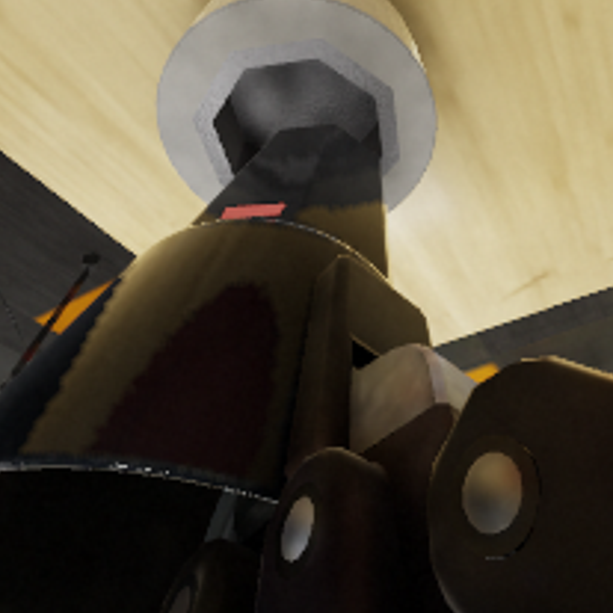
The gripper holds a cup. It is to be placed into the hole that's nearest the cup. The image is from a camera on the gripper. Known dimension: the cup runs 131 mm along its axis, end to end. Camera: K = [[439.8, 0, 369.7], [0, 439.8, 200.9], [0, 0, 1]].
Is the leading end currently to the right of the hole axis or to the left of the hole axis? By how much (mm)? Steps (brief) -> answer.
Leading end at (319, 186), hole at (301, 139)
Gap along the axis ≈ 5.3 mm
Pushed straight in, it lands at (320, 178)
Its miss has a component of 22.4 px to the right
Scale that way ≈ 2.57 px/mm
Offset = 22.4 / 2.57 = 8.7 mm
Answer: Right, 8.7 mm
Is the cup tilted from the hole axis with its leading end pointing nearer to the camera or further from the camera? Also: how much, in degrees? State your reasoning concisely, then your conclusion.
Leading end at (319, 186)
50 mm back along its center line: (293, 264)
If it were straight, that would be at (314, 284)
The difference has a component of 16.1 px nearer to the camera
At about 2.21 px/mm, that's 16.1 / 2.21 = 7.3 mm
Its back end leans asin(7.3 / 50) = 8° that way, so its leading end points further from the camera
Answer: Further, 8°
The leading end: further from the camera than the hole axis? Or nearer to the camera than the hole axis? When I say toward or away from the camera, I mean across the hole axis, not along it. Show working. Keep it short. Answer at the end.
Leading end at (319, 186), hole at (301, 139)
Gap along the axis ≈ 5.3 mm
Pushed straight in, it lands at (320, 178)
Its miss has a component of 36.6 px further from the camera
Scale that way ≈ 2.12 px/mm
Offset = 36.6 / 2.12 = 17.3 mm
Answer: Further
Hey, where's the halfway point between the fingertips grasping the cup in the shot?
(353, 307)
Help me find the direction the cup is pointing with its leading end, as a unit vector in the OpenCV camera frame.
[0.06, -0.49, 0.87]
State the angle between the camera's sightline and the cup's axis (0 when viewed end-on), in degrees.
29°
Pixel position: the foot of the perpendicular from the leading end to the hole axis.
(300, 147)
